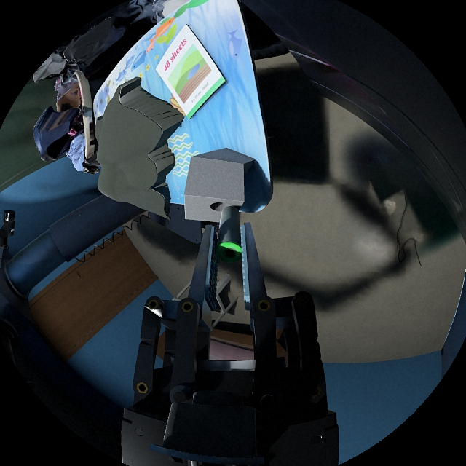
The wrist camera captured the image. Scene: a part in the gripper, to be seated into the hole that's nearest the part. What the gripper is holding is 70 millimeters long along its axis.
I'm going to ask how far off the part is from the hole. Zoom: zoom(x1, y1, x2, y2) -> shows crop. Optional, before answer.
zoom(180, 180, 280, 280)
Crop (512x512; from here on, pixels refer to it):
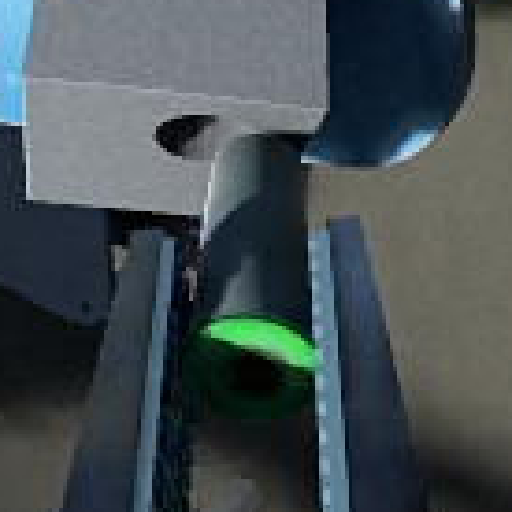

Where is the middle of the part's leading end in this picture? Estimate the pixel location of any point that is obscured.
[258, 169]

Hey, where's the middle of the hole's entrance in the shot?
[207, 138]

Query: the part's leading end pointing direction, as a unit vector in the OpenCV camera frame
[0.01, -0.53, 0.85]

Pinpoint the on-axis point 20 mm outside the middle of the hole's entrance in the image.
[203, 226]

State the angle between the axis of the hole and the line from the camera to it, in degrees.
62°

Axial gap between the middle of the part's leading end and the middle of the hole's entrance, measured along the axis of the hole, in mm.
6.6 mm

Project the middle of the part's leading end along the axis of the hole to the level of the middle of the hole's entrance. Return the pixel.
[258, 141]

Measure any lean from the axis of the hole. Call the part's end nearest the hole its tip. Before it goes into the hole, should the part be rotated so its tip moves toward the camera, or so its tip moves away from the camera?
It should be rotated so its tip moves toward the camera.

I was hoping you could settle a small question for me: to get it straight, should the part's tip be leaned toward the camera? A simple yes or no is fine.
Yes

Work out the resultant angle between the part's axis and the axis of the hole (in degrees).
39°

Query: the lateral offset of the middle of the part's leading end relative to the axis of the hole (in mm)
11.0 mm
